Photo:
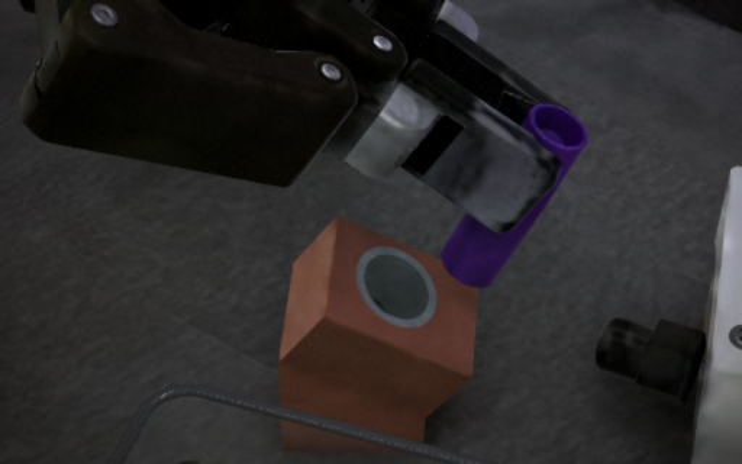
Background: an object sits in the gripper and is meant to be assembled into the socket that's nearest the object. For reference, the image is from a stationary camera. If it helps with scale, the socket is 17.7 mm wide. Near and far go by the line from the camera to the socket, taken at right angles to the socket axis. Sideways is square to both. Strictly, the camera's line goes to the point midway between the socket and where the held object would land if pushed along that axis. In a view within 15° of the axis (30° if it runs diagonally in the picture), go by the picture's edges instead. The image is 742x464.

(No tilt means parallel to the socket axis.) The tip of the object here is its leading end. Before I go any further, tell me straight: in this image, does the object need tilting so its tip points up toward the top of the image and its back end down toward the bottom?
Yes
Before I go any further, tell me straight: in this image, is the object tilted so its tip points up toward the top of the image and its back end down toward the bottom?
No
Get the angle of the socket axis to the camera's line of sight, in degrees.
44
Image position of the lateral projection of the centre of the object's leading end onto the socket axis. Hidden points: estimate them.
(450, 234)
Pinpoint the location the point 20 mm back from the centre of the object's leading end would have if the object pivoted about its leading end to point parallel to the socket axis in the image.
(516, 219)
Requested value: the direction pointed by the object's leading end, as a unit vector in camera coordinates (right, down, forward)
[-0.39, 0.66, 0.64]
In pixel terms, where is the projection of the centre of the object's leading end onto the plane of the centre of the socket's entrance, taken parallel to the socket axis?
(413, 316)
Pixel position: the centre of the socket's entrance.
(396, 286)
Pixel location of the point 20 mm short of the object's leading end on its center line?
(507, 205)
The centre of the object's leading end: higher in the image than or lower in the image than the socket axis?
lower
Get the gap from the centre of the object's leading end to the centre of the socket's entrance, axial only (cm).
2.44
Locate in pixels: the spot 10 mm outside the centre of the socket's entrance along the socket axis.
(418, 265)
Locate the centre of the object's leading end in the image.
(468, 264)
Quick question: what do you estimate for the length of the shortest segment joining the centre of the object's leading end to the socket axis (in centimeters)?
0.83
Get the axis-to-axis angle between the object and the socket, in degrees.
11
